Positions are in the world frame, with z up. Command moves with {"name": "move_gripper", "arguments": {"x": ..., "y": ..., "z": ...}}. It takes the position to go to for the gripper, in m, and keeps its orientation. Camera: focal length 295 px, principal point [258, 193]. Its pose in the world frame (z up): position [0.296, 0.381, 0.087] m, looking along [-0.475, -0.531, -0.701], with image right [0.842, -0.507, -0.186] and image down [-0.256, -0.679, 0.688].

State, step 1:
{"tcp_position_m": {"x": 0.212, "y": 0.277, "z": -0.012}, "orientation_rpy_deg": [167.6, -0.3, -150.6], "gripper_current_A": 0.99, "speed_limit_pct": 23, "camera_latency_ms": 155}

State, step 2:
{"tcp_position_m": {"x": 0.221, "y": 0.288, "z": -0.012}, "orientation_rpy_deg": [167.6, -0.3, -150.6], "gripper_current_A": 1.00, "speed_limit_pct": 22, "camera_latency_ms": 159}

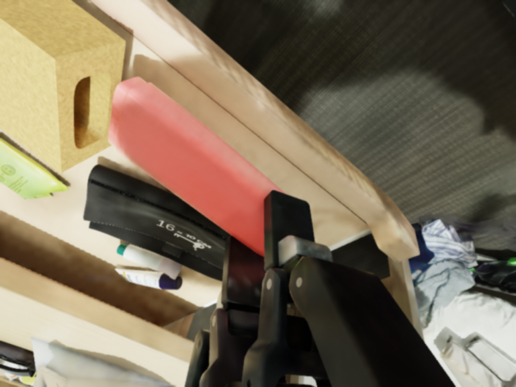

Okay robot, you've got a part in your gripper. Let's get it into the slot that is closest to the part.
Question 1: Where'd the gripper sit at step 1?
{"x": 0.212, "y": 0.277, "z": -0.012}
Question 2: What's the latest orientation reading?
[167.6, -0.3, -150.6]
